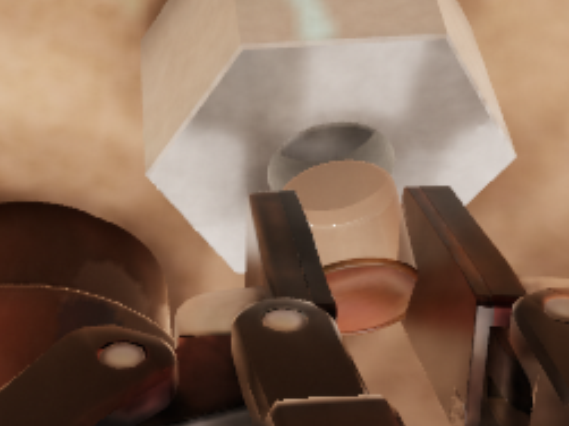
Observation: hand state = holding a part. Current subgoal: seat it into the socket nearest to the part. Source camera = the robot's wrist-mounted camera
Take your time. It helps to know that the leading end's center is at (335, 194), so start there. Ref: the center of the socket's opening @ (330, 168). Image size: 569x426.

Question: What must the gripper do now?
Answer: Tilt the part's rear end 7° toward the camera, pivoting on its leading end. Then push it straight in.
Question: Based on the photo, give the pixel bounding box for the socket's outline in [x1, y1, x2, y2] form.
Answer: [267, 122, 394, 210]
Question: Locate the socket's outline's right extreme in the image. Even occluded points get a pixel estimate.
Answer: (395, 155)
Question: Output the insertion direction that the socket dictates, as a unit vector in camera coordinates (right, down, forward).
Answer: [-0.02, -0.73, 0.68]
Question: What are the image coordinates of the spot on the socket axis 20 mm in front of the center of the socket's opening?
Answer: (349, 264)
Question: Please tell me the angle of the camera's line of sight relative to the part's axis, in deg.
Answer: 54
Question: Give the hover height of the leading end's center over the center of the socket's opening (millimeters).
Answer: 5.8
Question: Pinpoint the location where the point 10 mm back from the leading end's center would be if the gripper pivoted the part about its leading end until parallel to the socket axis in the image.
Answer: (345, 243)
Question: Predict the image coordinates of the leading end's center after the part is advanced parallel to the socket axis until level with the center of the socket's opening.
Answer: (330, 168)
